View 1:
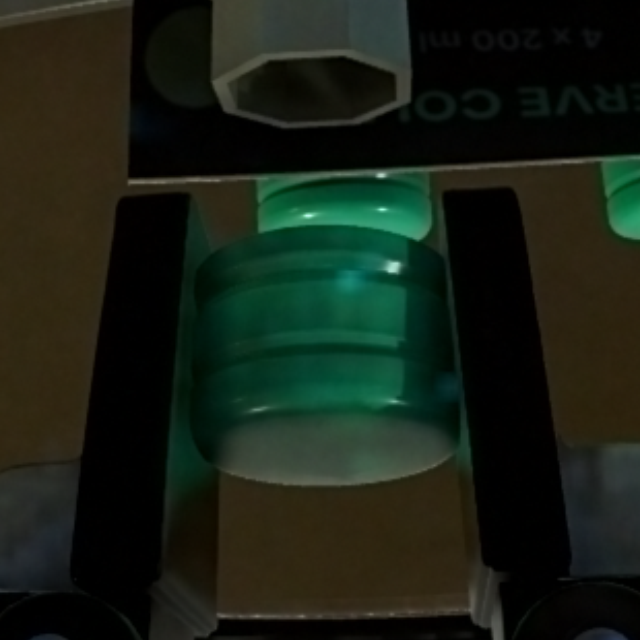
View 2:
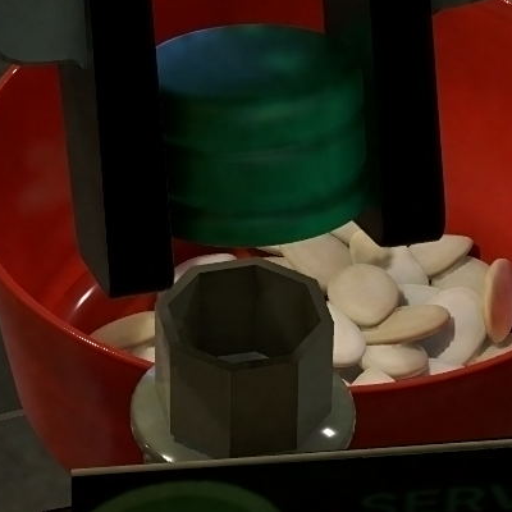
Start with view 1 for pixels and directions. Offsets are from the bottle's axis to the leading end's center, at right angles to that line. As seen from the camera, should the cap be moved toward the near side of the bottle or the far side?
near
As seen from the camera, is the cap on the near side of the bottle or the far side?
far
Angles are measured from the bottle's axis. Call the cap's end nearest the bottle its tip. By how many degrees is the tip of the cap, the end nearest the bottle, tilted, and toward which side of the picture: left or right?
2° to the right
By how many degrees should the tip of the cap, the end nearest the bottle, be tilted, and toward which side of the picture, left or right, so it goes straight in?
2° to the left
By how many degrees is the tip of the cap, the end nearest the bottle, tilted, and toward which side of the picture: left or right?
2° to the right
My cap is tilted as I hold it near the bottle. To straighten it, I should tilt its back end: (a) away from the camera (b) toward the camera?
a
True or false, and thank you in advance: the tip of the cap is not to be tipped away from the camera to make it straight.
True
